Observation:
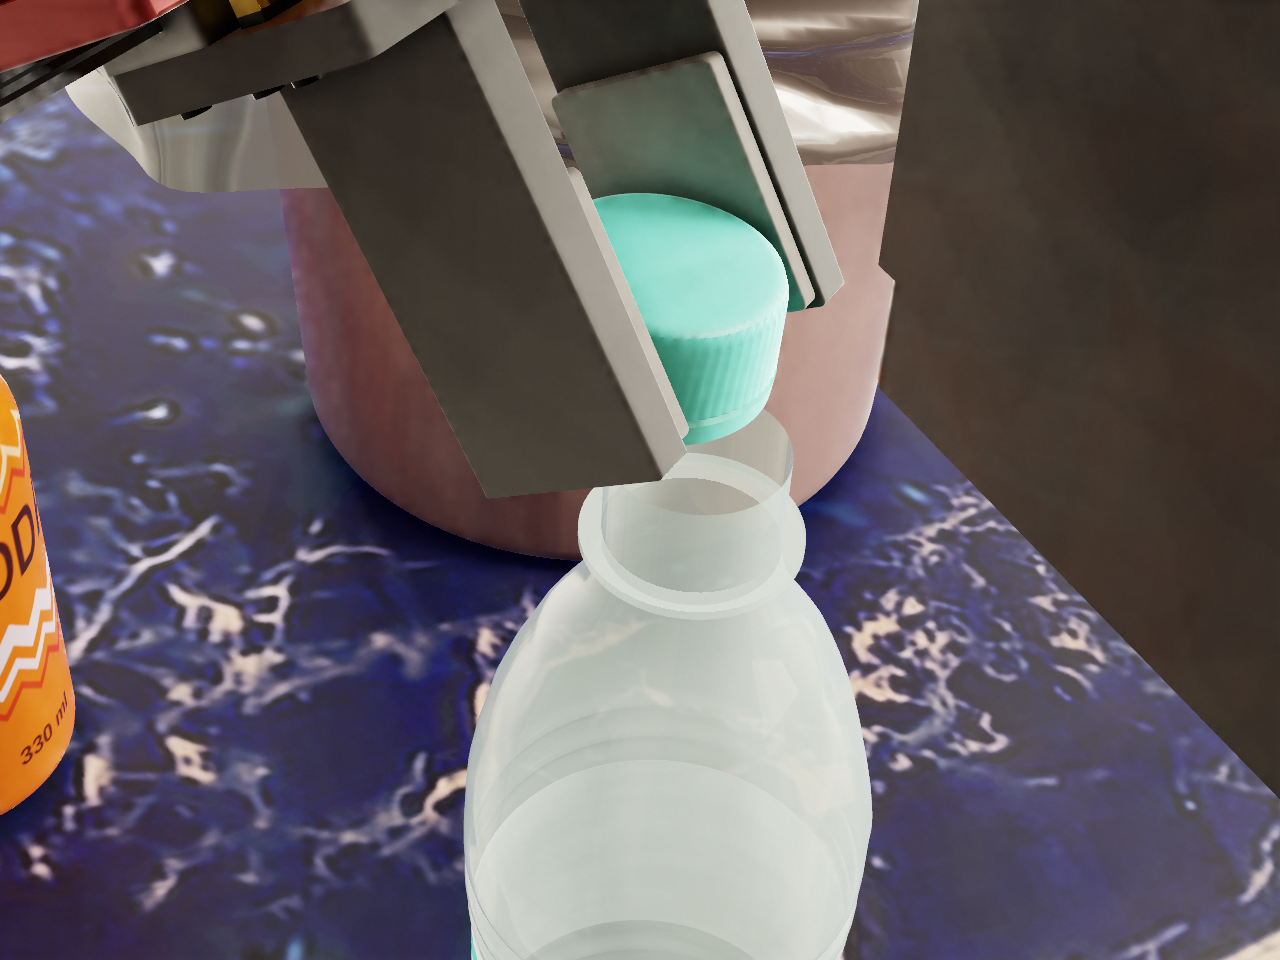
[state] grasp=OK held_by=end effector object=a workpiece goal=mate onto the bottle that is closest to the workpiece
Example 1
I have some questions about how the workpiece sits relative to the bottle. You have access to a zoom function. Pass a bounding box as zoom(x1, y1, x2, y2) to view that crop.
zoom(350, 150, 910, 710)
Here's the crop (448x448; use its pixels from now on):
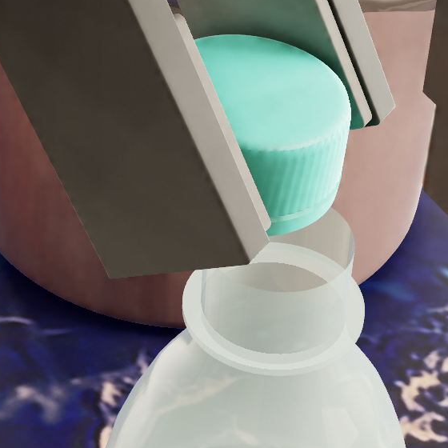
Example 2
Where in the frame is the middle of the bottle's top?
x=273, y=301
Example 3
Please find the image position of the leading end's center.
x=237, y=171
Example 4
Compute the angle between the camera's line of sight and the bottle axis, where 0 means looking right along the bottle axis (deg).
46 deg
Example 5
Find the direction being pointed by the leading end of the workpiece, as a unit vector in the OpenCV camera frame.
[-0.14, 0.75, 0.65]
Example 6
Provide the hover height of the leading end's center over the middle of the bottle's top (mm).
28.0 mm
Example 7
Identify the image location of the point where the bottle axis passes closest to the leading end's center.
x=285, y=178
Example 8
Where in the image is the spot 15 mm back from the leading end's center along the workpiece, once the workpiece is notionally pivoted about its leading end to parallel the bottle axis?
x=242, y=98
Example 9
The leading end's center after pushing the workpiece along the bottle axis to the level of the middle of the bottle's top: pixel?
x=229, y=293
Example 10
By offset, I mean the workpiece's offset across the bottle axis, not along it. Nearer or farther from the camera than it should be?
farther
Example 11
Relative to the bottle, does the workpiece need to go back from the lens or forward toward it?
Forward toward the lens, 1.0 mm.
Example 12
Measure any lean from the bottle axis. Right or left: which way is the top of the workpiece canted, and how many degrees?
Right, 5 degrees
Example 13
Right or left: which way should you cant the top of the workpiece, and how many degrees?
Left, 5 degrees
